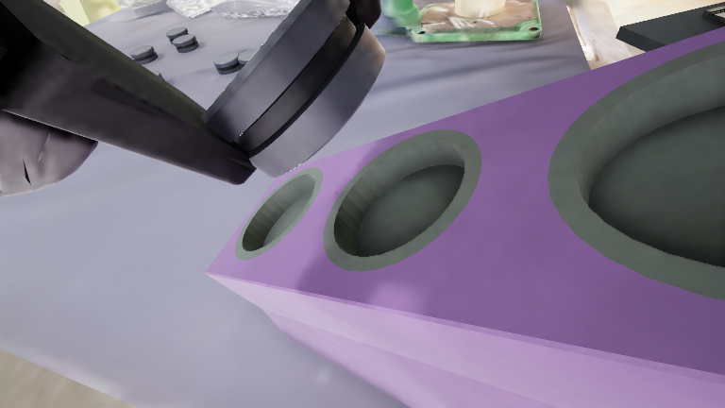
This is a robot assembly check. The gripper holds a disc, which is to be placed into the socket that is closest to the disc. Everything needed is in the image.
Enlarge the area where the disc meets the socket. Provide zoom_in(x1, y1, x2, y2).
zoom_in(190, 0, 590, 400)
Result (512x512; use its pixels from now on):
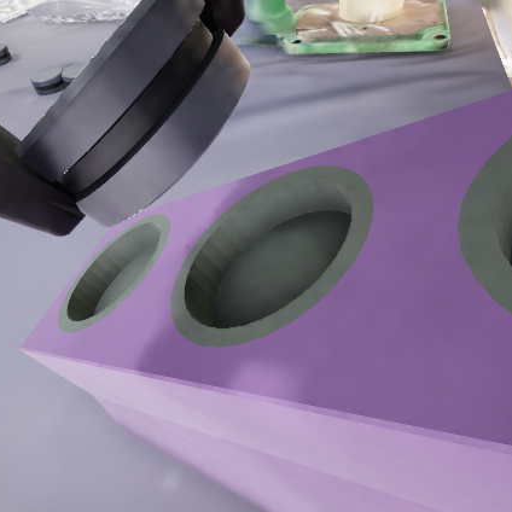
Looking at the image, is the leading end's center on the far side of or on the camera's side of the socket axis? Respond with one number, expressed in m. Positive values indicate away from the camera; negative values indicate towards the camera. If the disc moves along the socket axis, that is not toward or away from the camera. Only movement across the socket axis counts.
-0.002
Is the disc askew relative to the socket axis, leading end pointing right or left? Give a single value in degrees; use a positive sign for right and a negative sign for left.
6
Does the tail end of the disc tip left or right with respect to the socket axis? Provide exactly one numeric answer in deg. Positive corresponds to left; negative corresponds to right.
6
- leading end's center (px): (170, 146)
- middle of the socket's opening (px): (259, 246)
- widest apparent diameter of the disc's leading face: 219 px
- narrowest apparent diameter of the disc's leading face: 57 px
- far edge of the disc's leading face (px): (156, 128)
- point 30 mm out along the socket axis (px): (155, 121)
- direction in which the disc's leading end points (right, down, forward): [0.66, 0.56, 0.50]
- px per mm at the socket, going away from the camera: 2.7
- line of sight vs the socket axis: 58°
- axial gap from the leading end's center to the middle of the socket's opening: 0.026 m
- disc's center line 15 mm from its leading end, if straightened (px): (100, 62)
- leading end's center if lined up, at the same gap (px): (171, 141)
